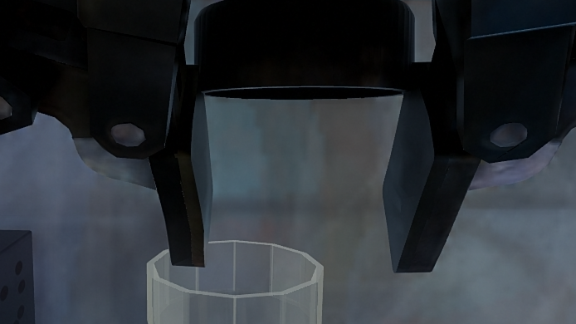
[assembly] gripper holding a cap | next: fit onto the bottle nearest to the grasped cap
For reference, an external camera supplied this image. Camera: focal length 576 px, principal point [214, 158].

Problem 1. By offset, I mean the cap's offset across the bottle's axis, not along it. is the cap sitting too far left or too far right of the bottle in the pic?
too far right
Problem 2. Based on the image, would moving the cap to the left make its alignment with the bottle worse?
No
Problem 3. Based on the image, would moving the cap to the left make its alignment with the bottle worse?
No
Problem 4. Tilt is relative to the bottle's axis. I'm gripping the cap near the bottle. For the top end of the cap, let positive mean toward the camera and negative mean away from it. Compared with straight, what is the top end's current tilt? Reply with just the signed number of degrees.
-5
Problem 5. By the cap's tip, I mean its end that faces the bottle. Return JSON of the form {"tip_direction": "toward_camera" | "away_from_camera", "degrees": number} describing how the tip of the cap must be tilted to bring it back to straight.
{"tip_direction": "away_from_camera", "degrees": 5}
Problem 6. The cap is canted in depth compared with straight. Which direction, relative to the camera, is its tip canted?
Toward the camera
